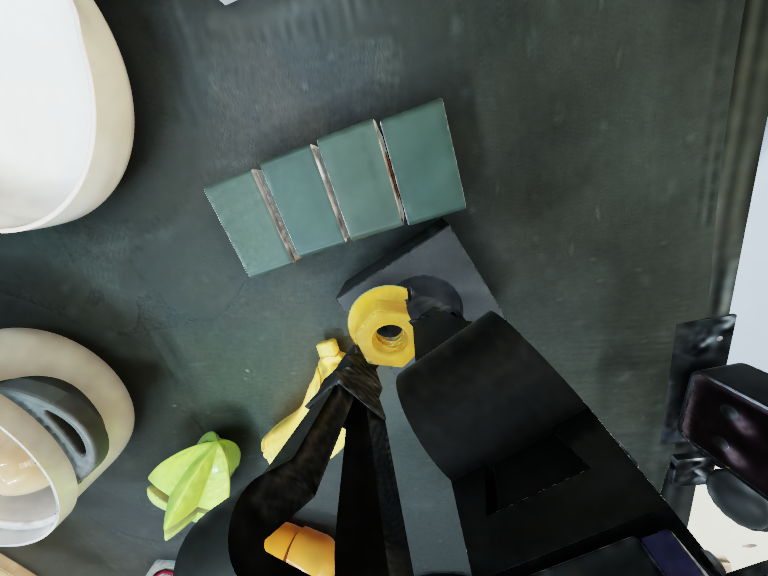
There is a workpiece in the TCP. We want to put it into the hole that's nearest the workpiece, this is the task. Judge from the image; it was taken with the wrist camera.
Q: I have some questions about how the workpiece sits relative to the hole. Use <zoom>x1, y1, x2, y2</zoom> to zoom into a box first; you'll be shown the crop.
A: <zoom>200, 180, 470, 450</zoom>
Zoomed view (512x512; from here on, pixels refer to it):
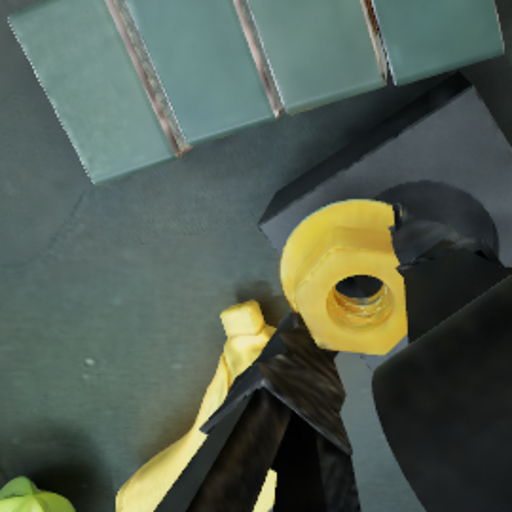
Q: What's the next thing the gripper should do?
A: Swing the workpiece's back end 4° to the left and 4° nearer to the camera, pivoting on its leading end. Shift the workpiece 14.5 mm to the right and 1.6 mm further from the camera. Then slide it straight in.
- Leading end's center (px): [359, 272]
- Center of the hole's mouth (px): [422, 252]
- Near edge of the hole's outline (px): [422, 180]
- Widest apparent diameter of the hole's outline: 153 px
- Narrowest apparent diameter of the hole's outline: 137 px
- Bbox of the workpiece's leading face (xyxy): [280, 200, 437, 336]
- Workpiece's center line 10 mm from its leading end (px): [360, 297]
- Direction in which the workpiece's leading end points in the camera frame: [-0.01, -0.40, 0.92]
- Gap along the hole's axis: 12.5 mm
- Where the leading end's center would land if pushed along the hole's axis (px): [361, 248]
